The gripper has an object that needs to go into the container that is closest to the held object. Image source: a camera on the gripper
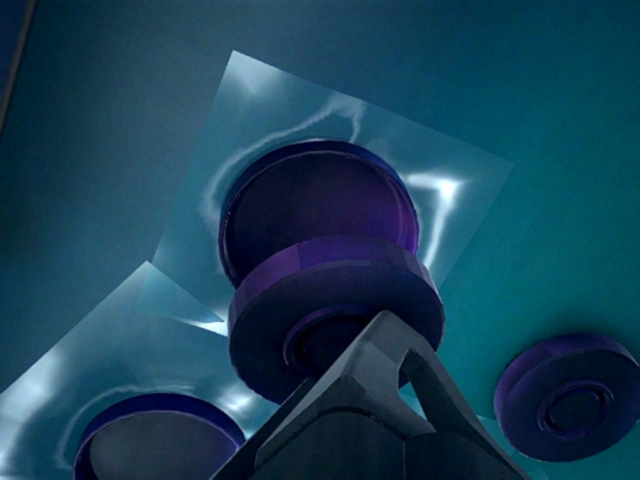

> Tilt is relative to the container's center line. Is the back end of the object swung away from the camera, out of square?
Yes
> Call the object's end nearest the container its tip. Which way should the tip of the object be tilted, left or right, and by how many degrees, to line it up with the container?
Right, 2 degrees
